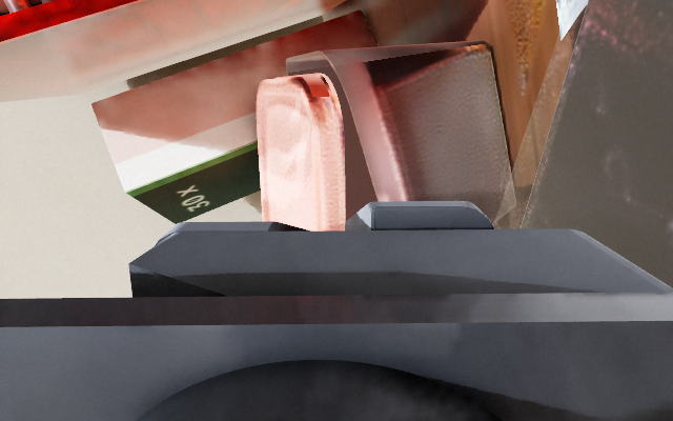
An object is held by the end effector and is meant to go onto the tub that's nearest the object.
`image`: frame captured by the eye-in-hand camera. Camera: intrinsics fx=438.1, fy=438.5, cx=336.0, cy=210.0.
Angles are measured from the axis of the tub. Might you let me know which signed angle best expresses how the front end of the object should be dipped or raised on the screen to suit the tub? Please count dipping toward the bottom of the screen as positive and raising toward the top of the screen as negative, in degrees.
-16°
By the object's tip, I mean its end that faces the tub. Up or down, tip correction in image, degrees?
Up 16°
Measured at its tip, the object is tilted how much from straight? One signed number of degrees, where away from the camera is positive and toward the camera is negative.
+10°
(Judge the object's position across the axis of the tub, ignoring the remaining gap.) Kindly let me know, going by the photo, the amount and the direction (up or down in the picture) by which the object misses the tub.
Down, 7.1 mm
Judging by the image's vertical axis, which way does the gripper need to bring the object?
Up
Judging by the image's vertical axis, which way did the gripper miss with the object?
Down
